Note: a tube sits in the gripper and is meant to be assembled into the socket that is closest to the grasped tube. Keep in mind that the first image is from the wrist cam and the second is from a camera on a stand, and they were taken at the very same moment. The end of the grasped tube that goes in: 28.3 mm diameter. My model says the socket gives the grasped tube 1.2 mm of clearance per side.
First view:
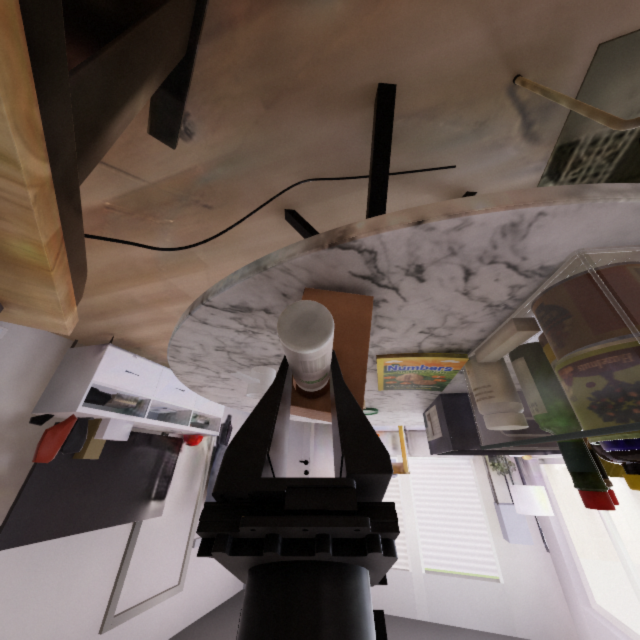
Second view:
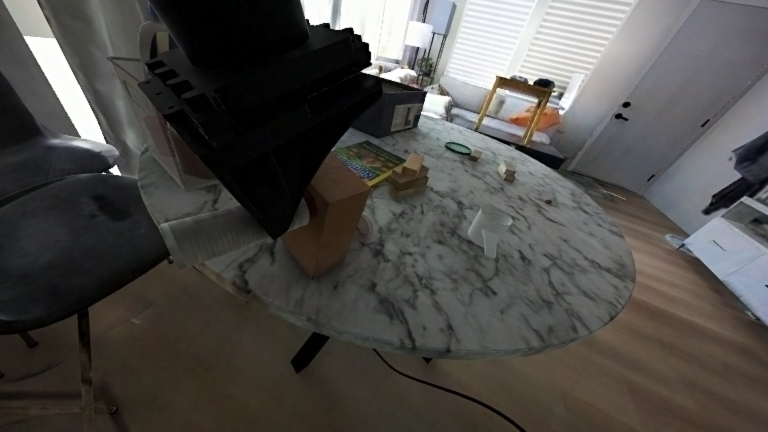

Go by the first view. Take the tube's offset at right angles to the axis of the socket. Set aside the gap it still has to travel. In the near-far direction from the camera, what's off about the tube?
It's too far from the camera.

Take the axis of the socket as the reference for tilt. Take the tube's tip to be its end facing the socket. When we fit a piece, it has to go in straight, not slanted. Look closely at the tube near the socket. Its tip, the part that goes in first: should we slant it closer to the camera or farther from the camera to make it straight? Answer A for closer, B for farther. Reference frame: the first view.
A

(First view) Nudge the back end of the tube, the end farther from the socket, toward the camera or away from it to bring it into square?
Away from it

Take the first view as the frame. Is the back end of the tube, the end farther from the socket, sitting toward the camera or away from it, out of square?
Toward the camera
